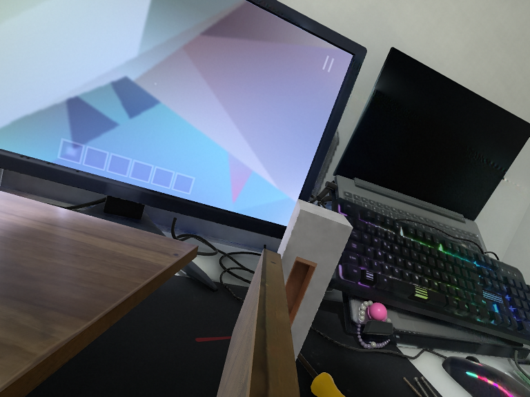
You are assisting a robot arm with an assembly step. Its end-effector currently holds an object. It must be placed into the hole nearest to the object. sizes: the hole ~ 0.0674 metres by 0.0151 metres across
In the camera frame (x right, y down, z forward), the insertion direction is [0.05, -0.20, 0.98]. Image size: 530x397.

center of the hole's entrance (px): (289, 302)
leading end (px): (256, 293)
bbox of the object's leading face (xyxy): [232, 247, 280, 337]
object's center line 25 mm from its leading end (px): (254, 307)
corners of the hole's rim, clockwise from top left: (296, 260), (315, 266), (283, 342), (265, 336)
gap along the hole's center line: 13.0 mm
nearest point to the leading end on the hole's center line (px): (290, 311)
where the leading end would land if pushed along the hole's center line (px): (257, 284)
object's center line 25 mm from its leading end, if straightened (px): (253, 312)
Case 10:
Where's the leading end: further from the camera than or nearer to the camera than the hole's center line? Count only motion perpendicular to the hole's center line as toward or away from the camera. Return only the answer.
nearer
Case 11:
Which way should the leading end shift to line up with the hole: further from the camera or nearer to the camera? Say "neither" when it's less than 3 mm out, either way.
further
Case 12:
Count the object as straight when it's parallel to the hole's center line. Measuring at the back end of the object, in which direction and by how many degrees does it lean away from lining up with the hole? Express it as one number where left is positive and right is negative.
-1.5°
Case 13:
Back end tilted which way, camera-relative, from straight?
Toward the camera.
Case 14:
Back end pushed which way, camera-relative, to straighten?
Away from the camera.
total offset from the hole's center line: 28.0 mm
